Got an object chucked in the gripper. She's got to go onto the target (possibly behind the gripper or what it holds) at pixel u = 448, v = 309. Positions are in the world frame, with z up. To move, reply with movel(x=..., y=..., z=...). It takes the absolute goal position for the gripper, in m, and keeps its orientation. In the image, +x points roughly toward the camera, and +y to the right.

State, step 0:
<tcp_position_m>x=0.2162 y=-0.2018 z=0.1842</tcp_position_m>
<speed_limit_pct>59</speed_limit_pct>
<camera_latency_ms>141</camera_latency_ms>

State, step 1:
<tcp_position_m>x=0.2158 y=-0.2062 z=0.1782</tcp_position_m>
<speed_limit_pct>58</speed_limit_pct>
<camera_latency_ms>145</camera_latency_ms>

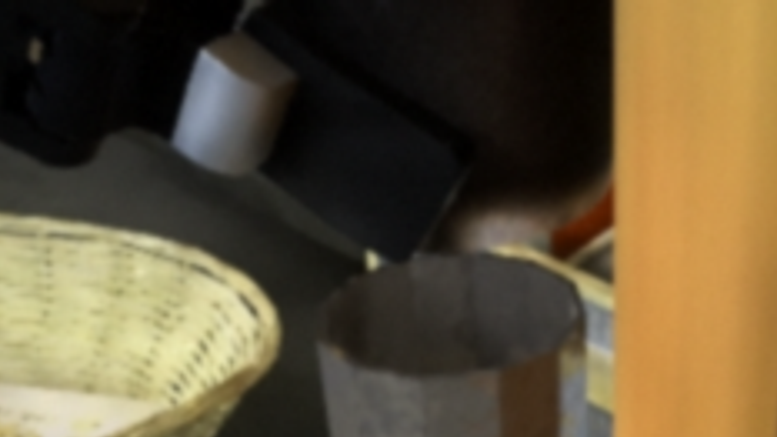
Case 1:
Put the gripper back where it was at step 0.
movel(x=0.2162, y=-0.2018, z=0.1842)
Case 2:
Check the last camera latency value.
145 ms
